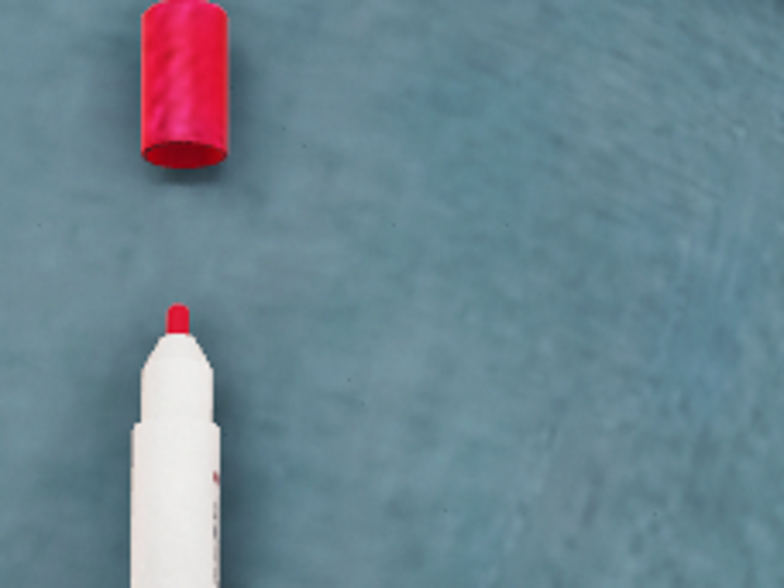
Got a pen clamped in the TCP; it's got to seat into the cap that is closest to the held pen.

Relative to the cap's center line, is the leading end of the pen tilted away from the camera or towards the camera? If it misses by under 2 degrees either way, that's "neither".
Away
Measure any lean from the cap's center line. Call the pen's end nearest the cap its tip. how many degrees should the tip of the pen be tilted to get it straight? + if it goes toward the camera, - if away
+16°
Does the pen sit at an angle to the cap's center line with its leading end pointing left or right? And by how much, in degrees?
1 degree right
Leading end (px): x=178, y=306
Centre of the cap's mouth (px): x=184, y=156
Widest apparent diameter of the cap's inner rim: 75 px
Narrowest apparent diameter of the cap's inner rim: 24 px
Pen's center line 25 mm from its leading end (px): x=176, y=434
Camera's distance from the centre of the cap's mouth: 18.3 cm
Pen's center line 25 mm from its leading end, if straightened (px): x=178, y=441
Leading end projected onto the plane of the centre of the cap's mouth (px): x=178, y=152
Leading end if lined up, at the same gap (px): x=183, y=308
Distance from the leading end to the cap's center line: 2.3 mm
